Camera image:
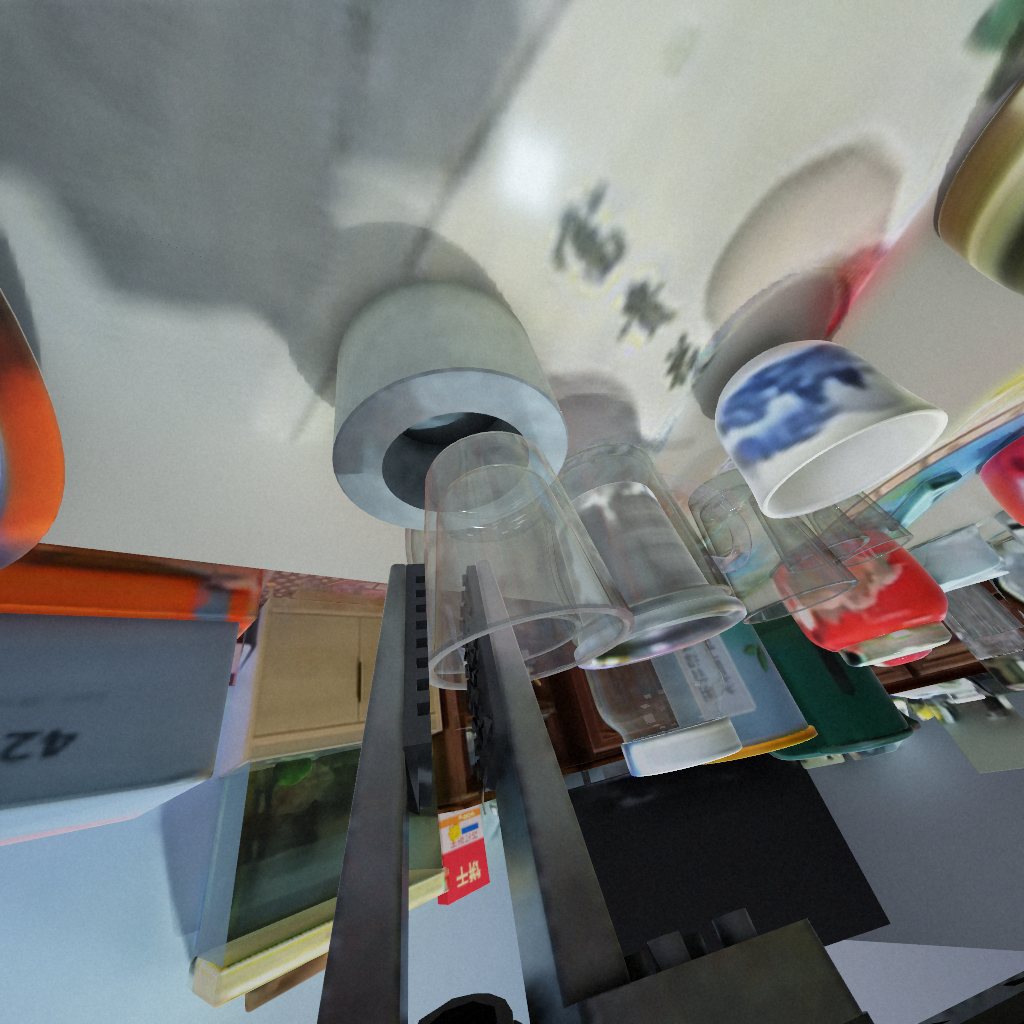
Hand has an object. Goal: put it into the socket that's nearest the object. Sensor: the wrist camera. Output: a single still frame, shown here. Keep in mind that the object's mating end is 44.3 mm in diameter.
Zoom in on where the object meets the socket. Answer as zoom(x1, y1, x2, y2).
zoom(280, 320, 630, 670)
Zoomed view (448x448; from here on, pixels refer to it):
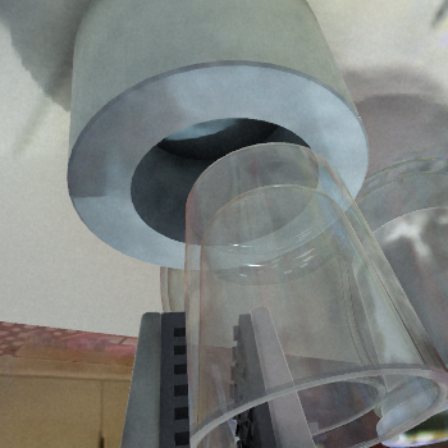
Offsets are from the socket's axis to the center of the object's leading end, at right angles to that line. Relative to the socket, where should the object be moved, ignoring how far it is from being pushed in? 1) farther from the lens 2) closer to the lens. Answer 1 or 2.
2
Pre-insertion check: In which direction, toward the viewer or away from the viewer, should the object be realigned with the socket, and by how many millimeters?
Toward the viewer, 2 mm
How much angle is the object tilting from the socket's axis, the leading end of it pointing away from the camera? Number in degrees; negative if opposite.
+3.1
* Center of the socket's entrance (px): (228, 191)
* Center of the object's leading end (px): (265, 200)
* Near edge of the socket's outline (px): (210, 120)
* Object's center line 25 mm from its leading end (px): (286, 285)
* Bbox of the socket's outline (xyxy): [130, 118, 319, 245]
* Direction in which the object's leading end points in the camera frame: [-0.22, -0.78, 0.59]
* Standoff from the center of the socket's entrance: 3 mm
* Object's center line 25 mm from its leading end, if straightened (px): (286, 288)
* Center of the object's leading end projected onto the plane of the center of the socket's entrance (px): (263, 191)
